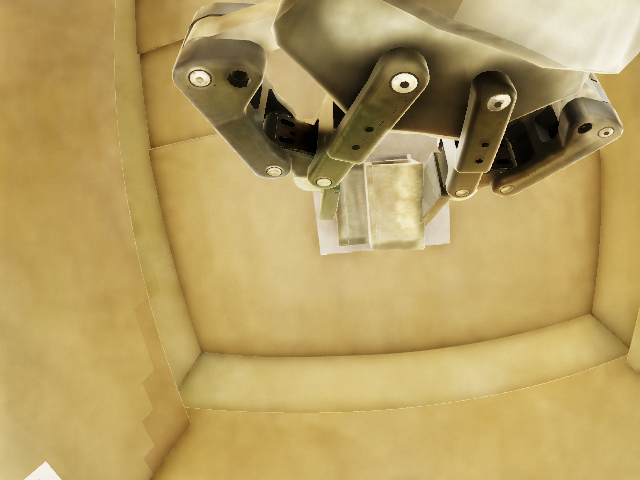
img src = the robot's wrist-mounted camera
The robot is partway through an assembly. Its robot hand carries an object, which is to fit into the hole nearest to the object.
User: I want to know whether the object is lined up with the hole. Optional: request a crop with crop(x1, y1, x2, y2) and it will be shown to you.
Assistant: crop(280, 100, 440, 260)
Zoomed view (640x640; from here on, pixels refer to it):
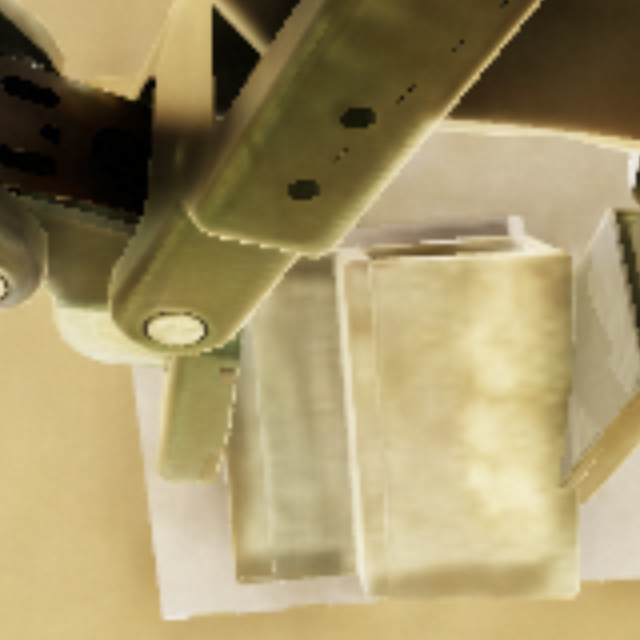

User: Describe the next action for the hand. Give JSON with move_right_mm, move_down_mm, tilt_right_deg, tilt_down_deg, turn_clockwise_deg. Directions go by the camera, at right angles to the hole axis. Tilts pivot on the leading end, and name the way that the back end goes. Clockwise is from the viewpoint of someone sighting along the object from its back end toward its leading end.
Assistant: {"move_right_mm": 2.1, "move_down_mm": -0.9, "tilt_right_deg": -5, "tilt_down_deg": -4, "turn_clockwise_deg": -1}

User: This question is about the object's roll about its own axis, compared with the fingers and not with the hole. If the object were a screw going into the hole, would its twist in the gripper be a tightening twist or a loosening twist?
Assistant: It would be a loosening twist of 10 degrees.

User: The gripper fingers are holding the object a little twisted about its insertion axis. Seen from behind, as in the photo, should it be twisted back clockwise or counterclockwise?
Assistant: Clockwise

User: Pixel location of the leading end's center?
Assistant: [380, 408]

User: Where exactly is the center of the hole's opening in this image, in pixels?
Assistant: [385, 380]

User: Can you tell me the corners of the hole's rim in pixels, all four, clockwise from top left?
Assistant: [218, 241], [522, 214], [540, 516], [251, 541]

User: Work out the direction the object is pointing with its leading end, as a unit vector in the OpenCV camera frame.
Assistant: [0.00, -0.35, 0.94]

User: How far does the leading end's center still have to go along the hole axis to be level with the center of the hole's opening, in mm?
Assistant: Can't tell exactly from nearly end-on: about 3 to 24 mm. A side view would settle it.

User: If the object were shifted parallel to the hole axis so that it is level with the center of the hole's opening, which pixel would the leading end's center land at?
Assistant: [370, 385]
